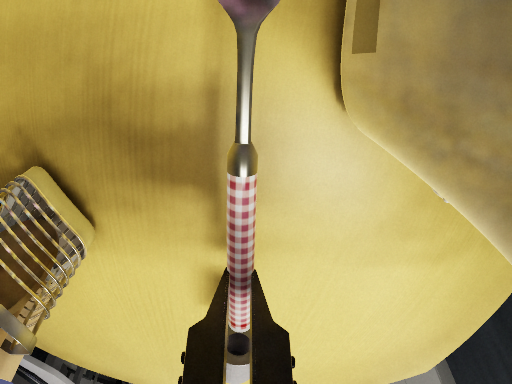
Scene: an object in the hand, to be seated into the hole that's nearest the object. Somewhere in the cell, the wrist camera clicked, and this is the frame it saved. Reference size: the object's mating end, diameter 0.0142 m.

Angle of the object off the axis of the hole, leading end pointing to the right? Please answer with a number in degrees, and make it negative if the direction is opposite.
4
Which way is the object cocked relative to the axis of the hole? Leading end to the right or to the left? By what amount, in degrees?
4° right
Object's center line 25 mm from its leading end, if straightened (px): [244, 300]
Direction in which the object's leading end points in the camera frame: [-0.05, 0.87, 0.49]
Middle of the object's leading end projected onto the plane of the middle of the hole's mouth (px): [237, 340]
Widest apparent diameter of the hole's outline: 27 px
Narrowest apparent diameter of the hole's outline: 22 px
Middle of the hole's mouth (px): [238, 344]
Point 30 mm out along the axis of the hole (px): [241, 321]
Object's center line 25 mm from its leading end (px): [240, 300]
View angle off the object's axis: 30°
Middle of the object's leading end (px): [240, 323]
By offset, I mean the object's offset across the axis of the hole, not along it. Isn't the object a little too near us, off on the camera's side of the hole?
No
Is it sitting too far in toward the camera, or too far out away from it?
Too far out away from it
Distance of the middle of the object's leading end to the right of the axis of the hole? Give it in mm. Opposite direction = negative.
-1
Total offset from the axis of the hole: 3 mm
